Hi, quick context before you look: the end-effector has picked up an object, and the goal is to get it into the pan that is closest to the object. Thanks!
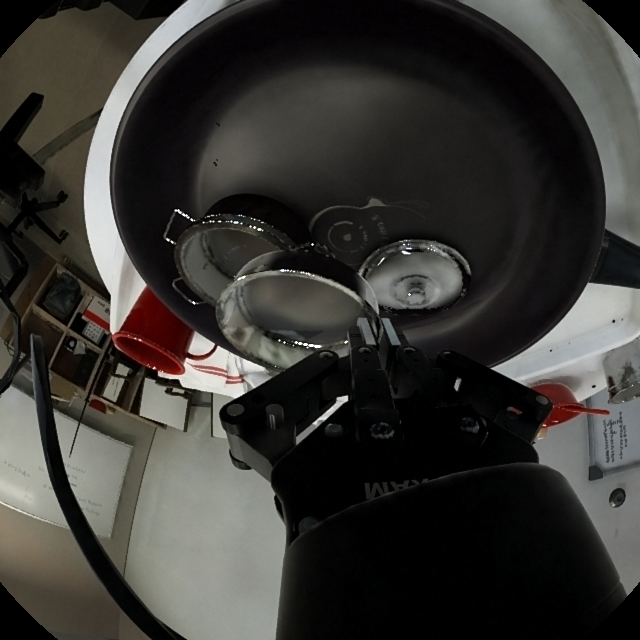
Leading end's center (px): (304, 304)
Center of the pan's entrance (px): (343, 291)
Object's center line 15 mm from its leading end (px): (300, 323)
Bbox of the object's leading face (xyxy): [237, 248, 374, 344]
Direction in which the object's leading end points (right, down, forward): [0.14, -0.77, 0.63]
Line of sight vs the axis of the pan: 50.9°
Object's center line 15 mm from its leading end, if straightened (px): (299, 325)
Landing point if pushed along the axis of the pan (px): (306, 297)
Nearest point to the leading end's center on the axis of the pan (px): (341, 299)
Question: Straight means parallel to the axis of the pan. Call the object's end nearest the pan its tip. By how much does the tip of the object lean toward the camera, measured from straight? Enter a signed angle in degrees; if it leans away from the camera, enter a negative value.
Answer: -6.0°
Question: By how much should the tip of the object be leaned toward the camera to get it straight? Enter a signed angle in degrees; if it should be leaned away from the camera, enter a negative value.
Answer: 6.0°
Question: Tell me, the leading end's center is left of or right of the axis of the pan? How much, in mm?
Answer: 21.5 mm left
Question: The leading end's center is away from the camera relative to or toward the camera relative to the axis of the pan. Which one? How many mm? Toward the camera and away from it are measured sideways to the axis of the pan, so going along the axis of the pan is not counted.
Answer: 12.9 mm away
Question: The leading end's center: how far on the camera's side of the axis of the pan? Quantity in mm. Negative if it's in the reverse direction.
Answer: -12.9
